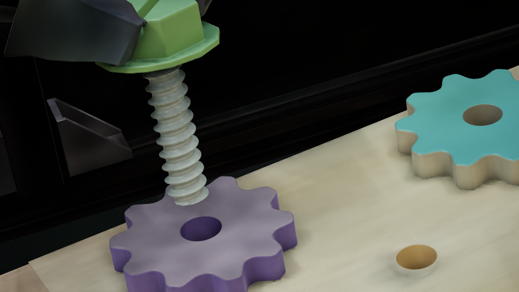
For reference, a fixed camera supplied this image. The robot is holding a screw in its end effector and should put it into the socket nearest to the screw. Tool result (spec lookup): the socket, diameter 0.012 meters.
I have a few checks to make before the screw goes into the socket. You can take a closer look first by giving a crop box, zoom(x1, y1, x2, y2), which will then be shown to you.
zoom(80, 40, 290, 250)
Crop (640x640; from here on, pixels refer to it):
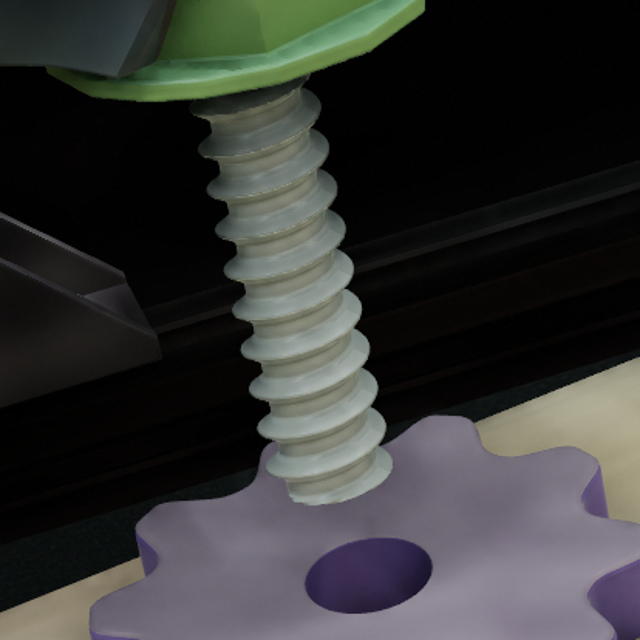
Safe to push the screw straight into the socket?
No. Tilt the screw's top 10 degrees toward the viewer, pivoting on its lower end. Shift the screw 1.0 mm to the right and 1.3 mm toward the viewer. Then guide it straight in.
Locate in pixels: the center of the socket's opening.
(368, 574)
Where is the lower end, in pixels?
(338, 481)
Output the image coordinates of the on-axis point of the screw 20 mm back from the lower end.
(298, 285)
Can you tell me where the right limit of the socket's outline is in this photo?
(431, 561)
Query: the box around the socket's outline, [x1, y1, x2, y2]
[305, 536, 431, 612]
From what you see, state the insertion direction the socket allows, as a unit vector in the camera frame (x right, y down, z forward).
[0.14, 0.83, 0.54]
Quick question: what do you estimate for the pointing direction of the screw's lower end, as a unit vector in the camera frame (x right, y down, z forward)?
[0.17, 0.91, 0.38]
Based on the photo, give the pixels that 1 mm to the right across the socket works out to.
10.7
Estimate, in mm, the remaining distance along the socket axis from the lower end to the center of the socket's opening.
10.0 mm
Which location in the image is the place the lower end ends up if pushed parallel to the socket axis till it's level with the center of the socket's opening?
(356, 568)
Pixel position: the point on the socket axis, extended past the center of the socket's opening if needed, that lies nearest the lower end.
(351, 487)
